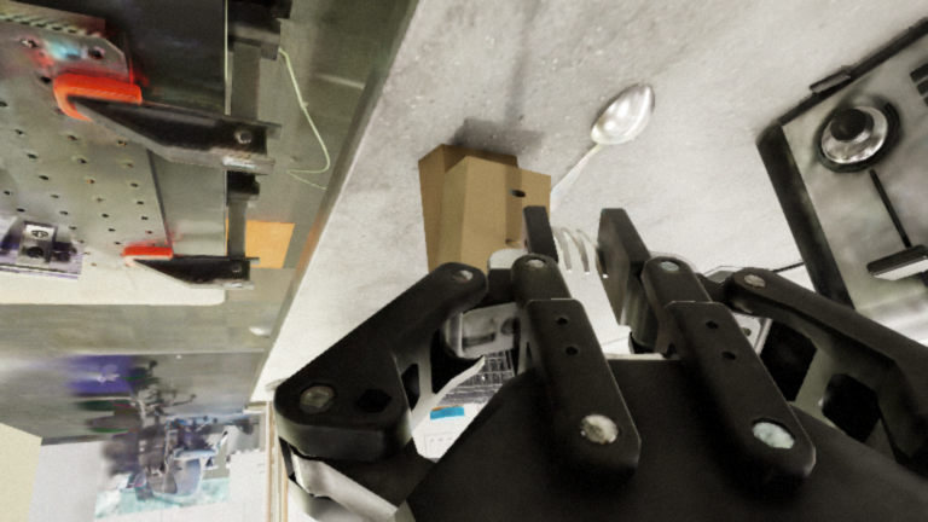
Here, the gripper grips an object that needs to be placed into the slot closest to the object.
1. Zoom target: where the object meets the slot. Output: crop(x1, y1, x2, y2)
crop(460, 180, 590, 310)
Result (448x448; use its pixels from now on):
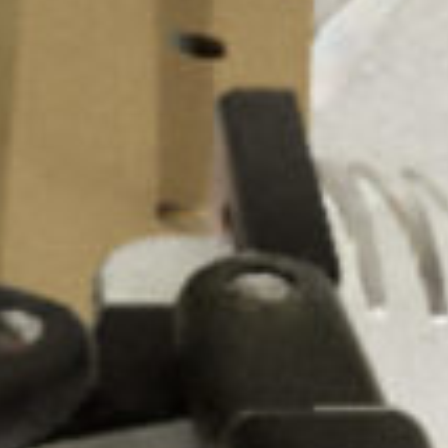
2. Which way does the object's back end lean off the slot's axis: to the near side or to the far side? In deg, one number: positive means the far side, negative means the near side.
-24.3
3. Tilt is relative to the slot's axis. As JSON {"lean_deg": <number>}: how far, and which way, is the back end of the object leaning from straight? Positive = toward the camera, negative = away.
{"lean_deg": 24.3}
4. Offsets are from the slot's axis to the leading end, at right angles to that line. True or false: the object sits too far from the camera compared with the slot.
False
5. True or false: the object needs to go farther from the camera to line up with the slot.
True
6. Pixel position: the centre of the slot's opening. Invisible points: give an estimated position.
[186, 217]
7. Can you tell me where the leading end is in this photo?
[185, 227]
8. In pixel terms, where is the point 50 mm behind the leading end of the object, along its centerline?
[220, 217]
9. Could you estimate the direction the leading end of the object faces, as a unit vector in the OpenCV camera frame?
[-0.02, 0.01, 1.00]
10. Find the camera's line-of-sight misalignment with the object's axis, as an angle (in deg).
6.7 degrees
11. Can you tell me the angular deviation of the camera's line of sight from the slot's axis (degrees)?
31.2 degrees
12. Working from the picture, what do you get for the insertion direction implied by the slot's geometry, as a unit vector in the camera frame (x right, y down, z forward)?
[-0.40, 0.14, 0.90]
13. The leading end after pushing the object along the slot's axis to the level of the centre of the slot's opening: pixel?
[182, 228]
